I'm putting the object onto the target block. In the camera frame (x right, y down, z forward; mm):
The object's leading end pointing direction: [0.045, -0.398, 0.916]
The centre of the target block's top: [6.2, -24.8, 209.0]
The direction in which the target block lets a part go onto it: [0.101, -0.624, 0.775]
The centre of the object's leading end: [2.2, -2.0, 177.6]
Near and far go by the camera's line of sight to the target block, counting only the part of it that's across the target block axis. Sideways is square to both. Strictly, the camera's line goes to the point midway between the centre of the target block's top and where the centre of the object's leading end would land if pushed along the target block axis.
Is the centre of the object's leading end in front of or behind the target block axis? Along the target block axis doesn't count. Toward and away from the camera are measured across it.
in front
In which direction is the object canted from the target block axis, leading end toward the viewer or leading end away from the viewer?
away
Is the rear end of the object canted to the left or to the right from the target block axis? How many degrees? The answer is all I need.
right, 1 degree
